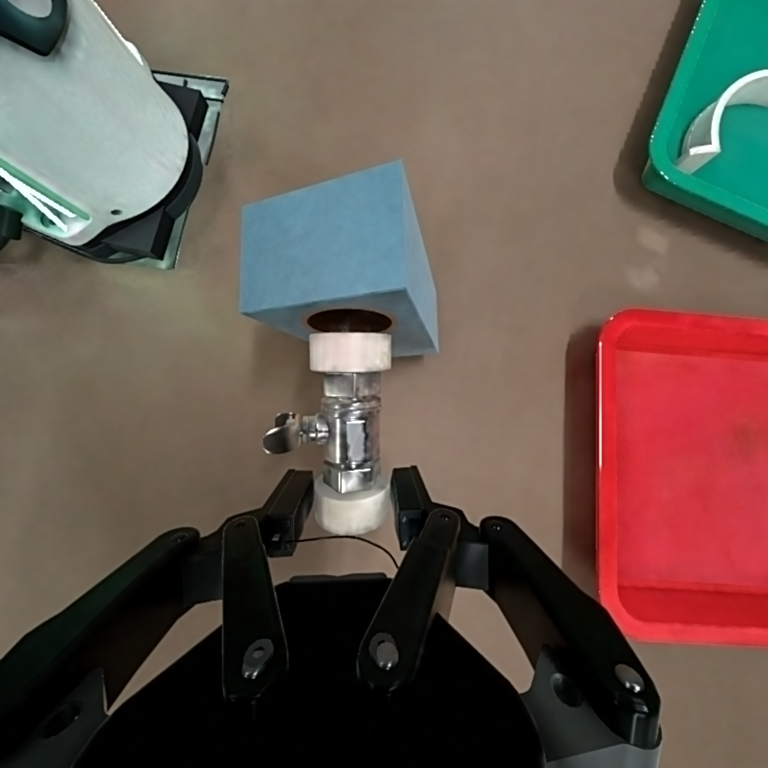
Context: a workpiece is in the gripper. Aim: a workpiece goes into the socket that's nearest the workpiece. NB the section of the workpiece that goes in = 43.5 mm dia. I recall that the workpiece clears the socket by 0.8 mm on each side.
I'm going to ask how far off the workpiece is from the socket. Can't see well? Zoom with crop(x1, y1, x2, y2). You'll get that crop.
crop(130, 220, 510, 600)
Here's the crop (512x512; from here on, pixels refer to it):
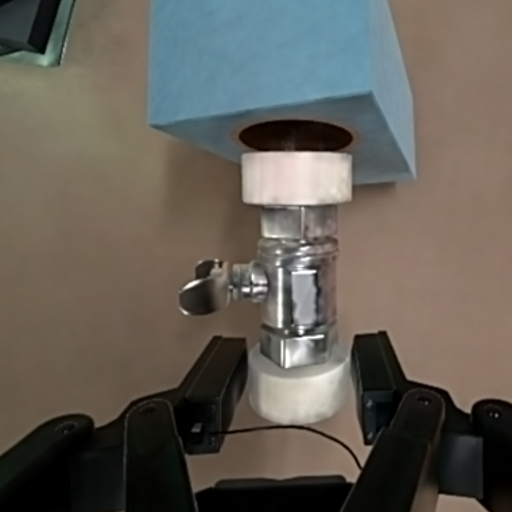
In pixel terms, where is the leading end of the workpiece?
(297, 155)
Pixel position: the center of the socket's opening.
(296, 140)
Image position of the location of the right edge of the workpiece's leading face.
(351, 155)
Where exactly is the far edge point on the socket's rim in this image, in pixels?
(297, 155)
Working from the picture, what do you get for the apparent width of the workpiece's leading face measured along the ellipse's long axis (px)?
110 px
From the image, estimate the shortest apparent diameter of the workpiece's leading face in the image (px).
7 px
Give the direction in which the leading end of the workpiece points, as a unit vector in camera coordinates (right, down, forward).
[0.00, -0.99, -0.12]
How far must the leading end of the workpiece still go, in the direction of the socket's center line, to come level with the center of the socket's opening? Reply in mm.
5.6 mm
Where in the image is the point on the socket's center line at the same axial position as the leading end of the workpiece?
(297, 154)
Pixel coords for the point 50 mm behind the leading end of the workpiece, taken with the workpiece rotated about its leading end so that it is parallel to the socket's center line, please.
(299, 280)
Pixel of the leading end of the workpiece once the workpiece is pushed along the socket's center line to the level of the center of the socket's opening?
(297, 141)
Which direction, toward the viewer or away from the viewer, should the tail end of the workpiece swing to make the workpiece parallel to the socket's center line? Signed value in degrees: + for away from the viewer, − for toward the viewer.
-12
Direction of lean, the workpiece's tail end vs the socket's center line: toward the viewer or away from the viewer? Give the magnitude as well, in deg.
Away, 12 deg
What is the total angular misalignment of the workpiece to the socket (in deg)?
12 deg
